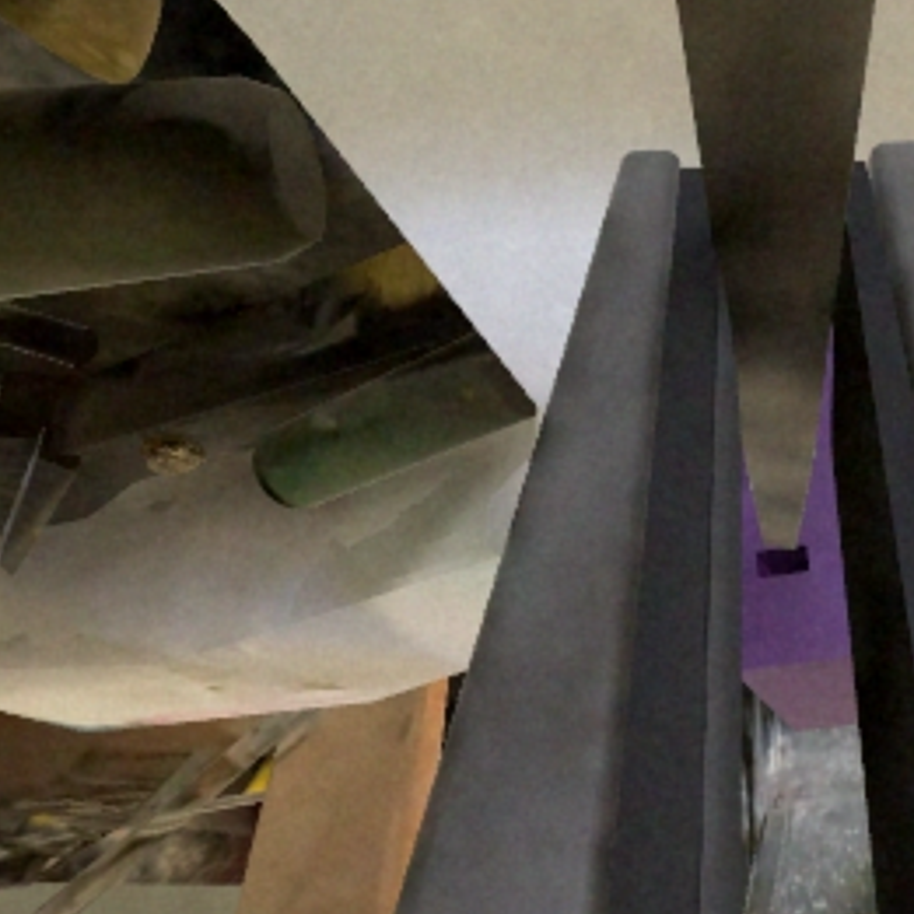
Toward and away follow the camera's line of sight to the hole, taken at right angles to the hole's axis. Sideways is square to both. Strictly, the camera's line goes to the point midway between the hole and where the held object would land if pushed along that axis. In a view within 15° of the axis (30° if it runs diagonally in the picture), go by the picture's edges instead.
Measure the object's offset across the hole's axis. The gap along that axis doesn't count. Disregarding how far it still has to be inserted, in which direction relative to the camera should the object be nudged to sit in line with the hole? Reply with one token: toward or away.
away

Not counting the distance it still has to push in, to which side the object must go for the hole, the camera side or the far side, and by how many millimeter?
To the far side, 1.2 mm.

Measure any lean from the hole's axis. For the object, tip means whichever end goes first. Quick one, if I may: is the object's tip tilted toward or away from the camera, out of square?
Away

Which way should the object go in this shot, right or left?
It should go left.

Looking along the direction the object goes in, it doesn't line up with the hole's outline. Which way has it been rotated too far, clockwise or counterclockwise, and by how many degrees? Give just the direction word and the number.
clockwise 14

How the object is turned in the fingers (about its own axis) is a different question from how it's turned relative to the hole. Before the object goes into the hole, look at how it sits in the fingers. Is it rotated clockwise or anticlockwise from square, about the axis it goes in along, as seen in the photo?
It's rotated clockwise from square.

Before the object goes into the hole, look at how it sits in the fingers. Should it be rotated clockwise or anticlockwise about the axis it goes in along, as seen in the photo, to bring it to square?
It should be rotated anticlockwise.

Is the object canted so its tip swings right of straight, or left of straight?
Left

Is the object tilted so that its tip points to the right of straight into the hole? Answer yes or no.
no

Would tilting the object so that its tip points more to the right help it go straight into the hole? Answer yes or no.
yes
